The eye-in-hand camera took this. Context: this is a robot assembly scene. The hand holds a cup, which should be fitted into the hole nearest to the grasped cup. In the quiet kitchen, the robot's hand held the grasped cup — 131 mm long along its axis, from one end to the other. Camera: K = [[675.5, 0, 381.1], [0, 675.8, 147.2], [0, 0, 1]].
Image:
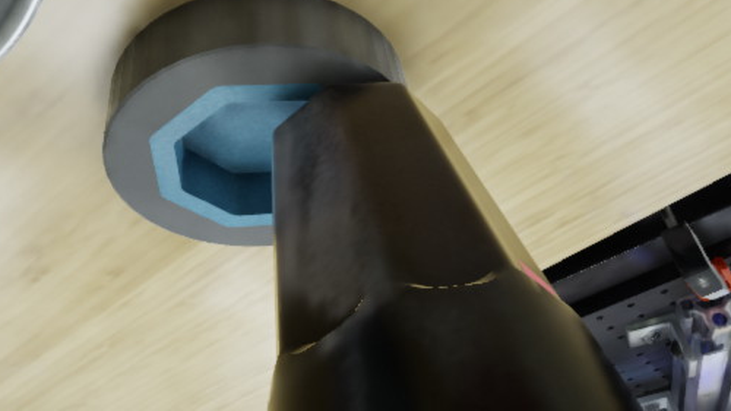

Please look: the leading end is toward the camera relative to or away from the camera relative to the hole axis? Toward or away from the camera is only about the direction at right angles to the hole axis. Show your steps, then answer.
Leading end at (356, 152), hole at (268, 163)
Gap along the axis ≈ 6.8 mm
Pushed straight in, it lands at (353, 134)
Its miss has a component of 17.4 px toward the camera
Scale that way ≈ 2.13 px/mm
Offset = 17.4 / 2.13 = 8.2 mm
Answer: Toward

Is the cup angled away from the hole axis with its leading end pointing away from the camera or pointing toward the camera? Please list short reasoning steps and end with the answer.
If it were straight, the cup would be seen about 50° from end-on
It's seen about 41° from end-on
Its tail end leans 50 - 41 = 9° toward the camera, so its leading end points away from the camera
Answer: Away
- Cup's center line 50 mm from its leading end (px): (397, 281)
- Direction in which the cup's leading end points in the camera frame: [-0.23, -0.62, 0.75]
